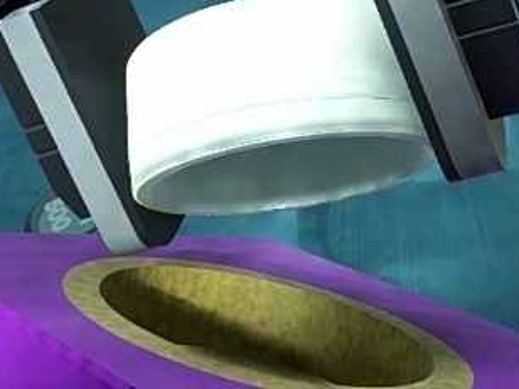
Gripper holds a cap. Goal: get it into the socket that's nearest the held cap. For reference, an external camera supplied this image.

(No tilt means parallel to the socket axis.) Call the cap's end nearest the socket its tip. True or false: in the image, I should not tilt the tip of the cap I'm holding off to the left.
False

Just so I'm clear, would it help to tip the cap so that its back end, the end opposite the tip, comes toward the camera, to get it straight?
Yes

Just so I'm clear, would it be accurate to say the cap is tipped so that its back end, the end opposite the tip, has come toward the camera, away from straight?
No
